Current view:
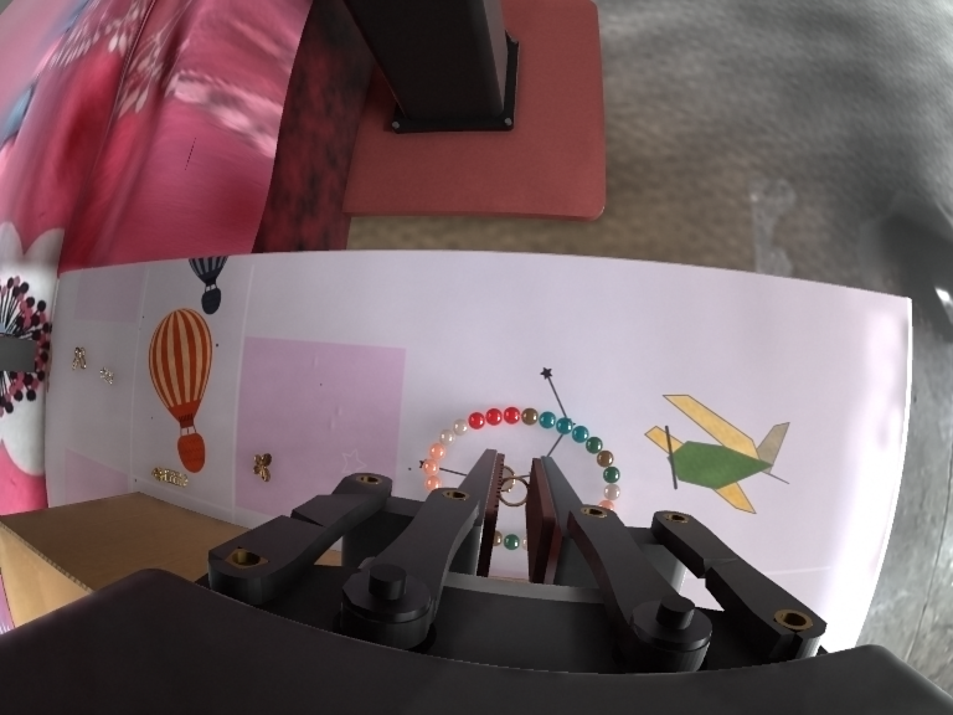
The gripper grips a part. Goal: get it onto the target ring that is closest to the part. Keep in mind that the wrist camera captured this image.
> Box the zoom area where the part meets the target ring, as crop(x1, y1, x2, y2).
crop(450, 400, 580, 530)
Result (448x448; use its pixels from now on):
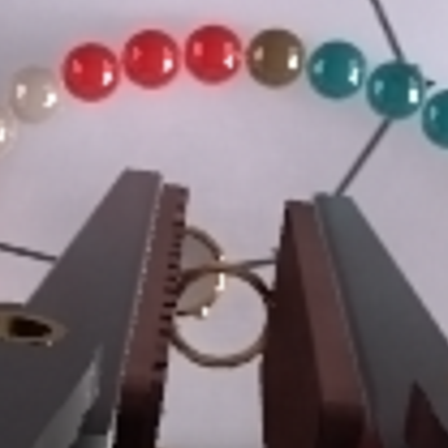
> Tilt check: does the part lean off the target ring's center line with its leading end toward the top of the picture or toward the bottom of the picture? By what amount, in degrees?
Unclear from this view: somewhere between 22° up and 27° down. I'd look again from closer, or from another side.
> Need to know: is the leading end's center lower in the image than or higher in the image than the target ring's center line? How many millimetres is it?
Higher, 0.6 mm
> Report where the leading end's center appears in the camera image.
(217, 313)
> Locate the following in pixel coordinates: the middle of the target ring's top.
(178, 275)
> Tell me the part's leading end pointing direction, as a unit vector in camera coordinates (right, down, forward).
[0.09, -0.03, 1.00]
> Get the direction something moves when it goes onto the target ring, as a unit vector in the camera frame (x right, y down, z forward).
[0.15, 0.08, 0.99]
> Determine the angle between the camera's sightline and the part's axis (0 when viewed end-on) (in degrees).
19°
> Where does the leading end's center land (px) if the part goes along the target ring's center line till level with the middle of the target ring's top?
(230, 271)
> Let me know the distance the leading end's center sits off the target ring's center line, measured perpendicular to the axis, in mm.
6.8 mm
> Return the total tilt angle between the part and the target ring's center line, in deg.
7°
